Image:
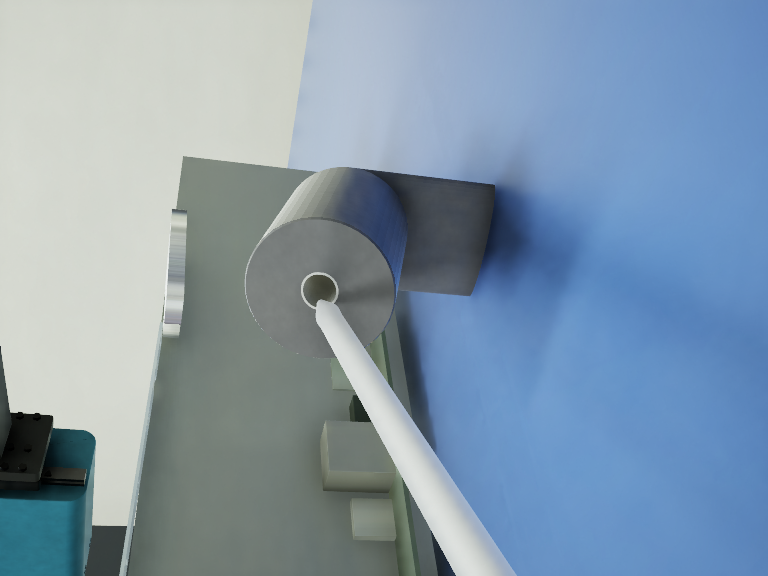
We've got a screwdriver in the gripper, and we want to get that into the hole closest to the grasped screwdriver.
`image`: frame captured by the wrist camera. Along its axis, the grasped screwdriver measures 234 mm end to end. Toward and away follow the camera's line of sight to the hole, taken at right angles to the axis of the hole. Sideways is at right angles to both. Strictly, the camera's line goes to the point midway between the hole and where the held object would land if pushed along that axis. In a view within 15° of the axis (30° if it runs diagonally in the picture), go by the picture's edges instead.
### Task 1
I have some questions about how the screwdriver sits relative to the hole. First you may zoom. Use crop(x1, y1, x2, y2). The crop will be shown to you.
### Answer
crop(250, 250, 360, 360)
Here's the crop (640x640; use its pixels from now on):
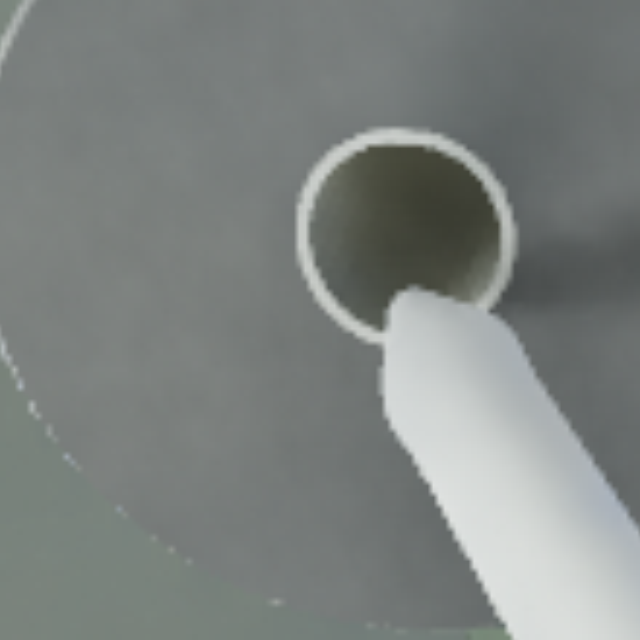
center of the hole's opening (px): (404, 240)
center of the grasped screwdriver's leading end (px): (412, 312)
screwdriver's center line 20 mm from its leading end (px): (491, 461)
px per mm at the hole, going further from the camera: 22.4
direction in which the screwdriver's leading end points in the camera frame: [-0.22, -0.25, 0.94]
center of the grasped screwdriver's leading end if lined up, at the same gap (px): (395, 263)
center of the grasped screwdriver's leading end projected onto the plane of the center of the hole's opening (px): (422, 289)

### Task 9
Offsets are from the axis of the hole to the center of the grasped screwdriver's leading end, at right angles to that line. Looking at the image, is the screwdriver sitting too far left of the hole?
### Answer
No

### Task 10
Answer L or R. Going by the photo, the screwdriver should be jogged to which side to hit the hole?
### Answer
L

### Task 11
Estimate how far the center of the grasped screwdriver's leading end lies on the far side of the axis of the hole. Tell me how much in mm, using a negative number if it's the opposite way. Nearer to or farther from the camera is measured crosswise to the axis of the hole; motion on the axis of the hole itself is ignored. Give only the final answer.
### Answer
1.7

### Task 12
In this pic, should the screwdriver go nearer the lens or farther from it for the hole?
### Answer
Nearer

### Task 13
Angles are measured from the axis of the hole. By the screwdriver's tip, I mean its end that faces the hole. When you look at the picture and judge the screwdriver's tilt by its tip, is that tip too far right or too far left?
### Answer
The tip is too far left.

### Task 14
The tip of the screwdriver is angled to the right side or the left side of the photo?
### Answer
It is angled to the left side.

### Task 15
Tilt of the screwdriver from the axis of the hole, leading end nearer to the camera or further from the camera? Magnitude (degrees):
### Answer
14° further

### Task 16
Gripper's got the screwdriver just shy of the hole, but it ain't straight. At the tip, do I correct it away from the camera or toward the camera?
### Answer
Toward
